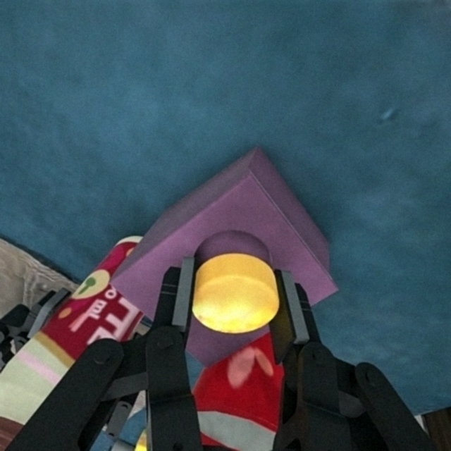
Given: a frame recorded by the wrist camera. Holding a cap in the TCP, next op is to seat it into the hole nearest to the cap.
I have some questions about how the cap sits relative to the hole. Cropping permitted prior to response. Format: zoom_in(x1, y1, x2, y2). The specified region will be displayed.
zoom_in(130, 160, 300, 330)
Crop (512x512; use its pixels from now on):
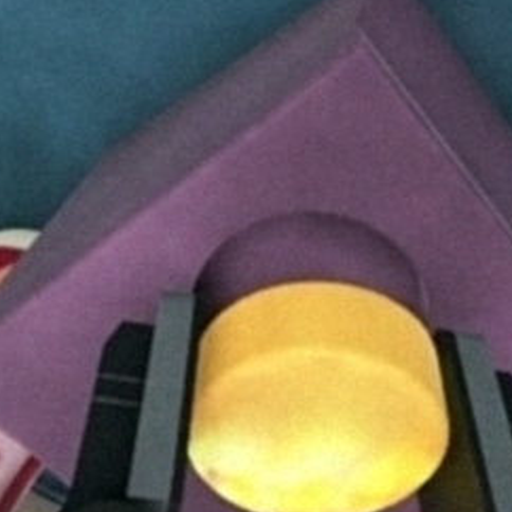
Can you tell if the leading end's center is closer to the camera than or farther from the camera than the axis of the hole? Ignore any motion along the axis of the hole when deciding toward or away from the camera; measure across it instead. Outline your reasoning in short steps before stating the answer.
Leading end at [316, 362], hole at [309, 320]
Gap along the axis ≈ 19.5 mm
Pushed straight in, it lands at [311, 301]
Its miss has a component of 19.0 px closer to the camera
Scale that way ≈ 4.79 px/mm
Offset = 19.0 / 4.79 = 4.0 mm
So: Closer
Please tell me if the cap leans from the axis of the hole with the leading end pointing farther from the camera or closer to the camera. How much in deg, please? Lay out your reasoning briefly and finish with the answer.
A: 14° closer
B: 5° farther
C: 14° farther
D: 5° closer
If it were straight, the cap would be seen about 34° from end-on
It's seen about 48° from end-on
Its rear end leans 48 - 34 = 14° farther from the camera, so its leading end points closer to the camera
So: A
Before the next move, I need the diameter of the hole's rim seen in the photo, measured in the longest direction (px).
240 px
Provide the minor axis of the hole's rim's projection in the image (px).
209 px
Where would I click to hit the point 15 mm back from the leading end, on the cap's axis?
[320, 441]
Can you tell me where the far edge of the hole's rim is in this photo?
[317, 420]
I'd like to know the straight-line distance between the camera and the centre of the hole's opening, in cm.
15.6 cm
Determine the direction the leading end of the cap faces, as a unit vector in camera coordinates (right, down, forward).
[-0.01, -0.60, 0.80]
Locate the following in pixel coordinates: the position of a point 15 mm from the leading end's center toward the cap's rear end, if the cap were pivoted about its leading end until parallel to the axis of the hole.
[322, 422]
